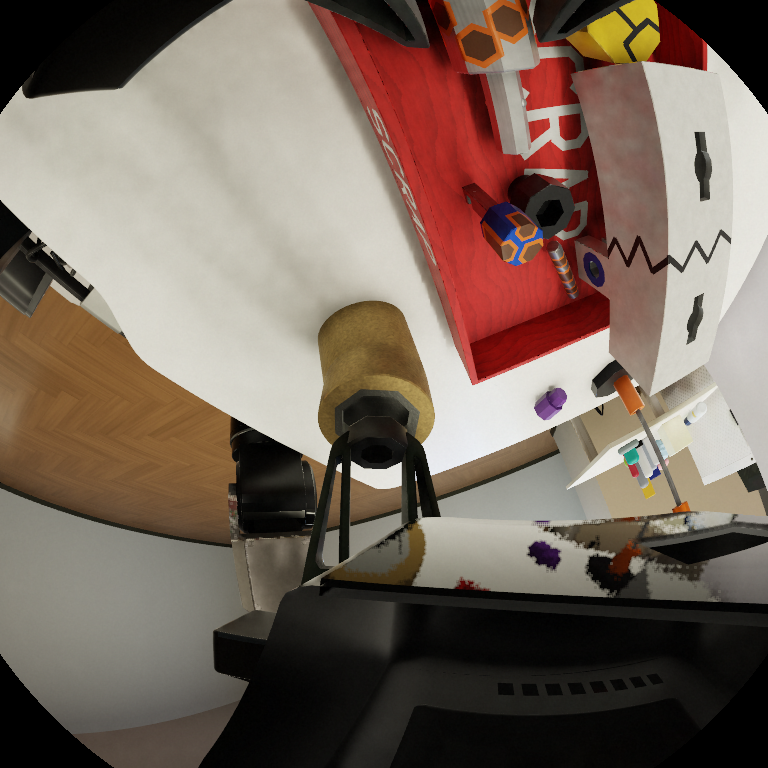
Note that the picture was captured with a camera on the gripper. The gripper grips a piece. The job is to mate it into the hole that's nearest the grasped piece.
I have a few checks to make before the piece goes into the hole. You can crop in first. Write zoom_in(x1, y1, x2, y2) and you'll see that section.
zoom_in(330, 350, 460, 480)
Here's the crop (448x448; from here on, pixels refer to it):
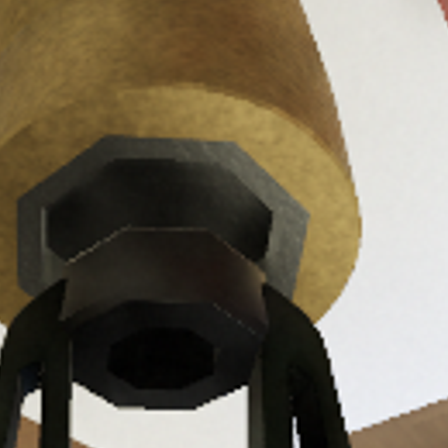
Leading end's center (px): (161, 287)
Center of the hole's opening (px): (160, 251)
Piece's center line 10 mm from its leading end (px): (162, 353)
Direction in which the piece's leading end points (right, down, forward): [-0.03, -0.68, 0.73]
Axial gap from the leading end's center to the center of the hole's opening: 4.4 mm
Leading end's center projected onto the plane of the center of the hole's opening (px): (160, 263)
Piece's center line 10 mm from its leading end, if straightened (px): (162, 347)

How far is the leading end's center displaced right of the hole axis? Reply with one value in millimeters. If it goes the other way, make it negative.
0.1

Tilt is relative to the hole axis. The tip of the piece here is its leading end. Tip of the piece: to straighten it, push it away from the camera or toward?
Away

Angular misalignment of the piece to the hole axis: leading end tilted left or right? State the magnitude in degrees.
0°

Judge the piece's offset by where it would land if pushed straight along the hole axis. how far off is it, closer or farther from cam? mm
farther, 2.0 mm
